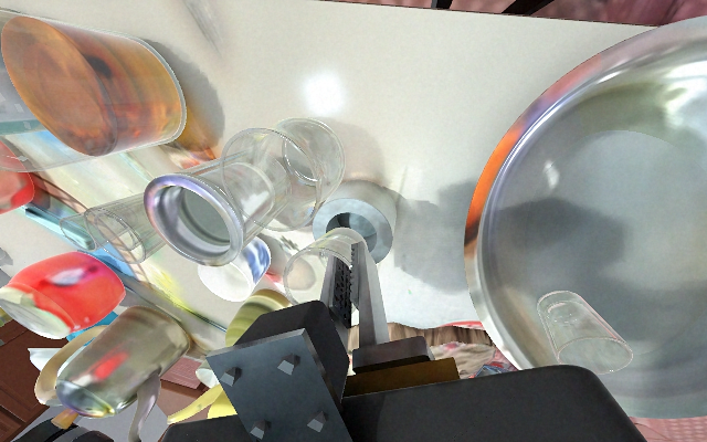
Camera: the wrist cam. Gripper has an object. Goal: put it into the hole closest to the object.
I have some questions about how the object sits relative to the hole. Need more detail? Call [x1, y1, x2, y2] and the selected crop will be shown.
[250, 170, 400, 320]
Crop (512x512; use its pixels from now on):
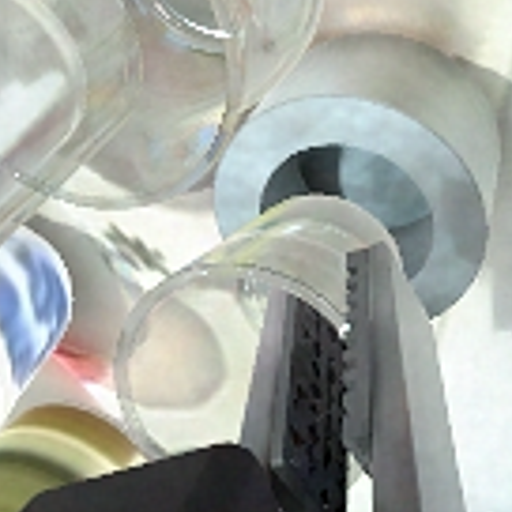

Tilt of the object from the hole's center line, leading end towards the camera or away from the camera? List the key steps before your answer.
Leading end at (324, 270)
50 mm back along its center line: (254, 379)
If it were straight, that would be at (254, 430)
The difference has a component of 40.6 px towards the camera
At about 3.8 px/mm, that's 40.6 / 3.8 = 10.7 mm
Its back end leans asin(10.7 / 50) = 12° that way, so its leading end points away from the camera
Answer: Away

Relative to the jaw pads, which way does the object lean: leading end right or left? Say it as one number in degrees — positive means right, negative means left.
+3
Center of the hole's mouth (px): (345, 224)
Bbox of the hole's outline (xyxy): [259, 144, 434, 296]
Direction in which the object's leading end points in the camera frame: [0.21, -0.27, 0.94]
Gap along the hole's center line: 17.0 mm
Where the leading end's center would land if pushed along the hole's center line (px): (341, 231)
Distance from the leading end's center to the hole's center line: 2.4 mm
